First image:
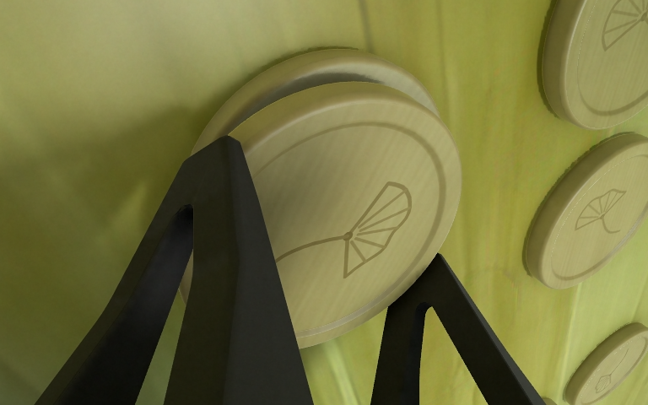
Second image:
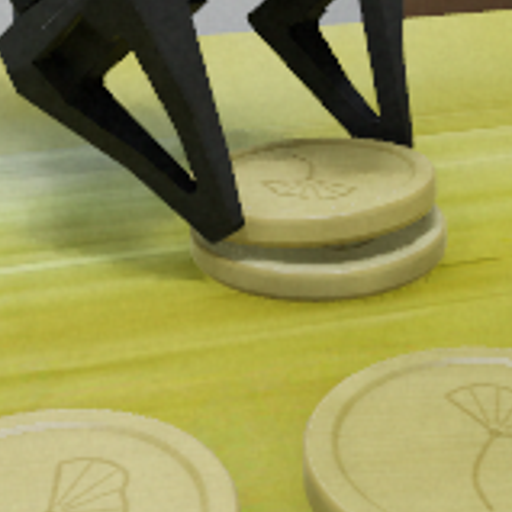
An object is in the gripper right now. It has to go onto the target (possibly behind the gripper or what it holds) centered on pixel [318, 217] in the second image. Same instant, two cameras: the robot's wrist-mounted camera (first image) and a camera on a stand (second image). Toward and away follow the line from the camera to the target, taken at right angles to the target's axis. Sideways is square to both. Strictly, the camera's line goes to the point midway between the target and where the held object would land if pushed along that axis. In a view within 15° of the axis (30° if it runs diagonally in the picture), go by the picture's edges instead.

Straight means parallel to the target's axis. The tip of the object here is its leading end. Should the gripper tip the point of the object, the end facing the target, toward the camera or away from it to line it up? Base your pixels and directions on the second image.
Away from it
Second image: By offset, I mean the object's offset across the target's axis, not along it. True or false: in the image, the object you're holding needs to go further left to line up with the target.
False
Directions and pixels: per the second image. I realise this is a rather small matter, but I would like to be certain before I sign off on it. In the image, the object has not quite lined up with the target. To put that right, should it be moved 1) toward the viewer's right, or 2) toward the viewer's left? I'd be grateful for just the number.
1
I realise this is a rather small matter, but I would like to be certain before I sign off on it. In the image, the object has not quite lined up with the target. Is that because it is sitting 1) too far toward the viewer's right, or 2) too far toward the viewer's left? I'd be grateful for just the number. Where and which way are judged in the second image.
2
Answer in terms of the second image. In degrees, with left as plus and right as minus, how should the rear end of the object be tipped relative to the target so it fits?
-2.3°
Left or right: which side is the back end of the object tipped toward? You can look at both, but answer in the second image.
Left
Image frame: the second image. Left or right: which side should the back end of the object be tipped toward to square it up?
Right
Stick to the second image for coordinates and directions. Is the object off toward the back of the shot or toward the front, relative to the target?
Toward the back
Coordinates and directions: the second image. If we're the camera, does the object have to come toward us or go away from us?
toward us
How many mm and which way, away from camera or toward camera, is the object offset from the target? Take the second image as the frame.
5.2 mm away from the camera.
